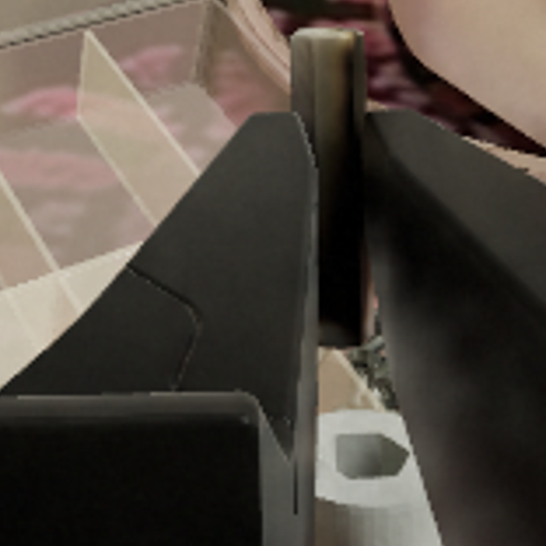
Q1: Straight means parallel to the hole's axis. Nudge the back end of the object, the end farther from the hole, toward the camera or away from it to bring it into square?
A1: Toward the camera
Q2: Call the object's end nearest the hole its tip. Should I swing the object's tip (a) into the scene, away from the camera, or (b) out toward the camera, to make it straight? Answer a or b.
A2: a
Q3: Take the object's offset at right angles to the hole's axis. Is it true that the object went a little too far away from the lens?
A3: No
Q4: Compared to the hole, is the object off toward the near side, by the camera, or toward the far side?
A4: Toward the near side, 1.7 mm.
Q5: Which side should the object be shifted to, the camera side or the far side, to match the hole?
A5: The far side, 1.7 mm.
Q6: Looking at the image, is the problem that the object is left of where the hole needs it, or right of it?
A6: It's left of it.
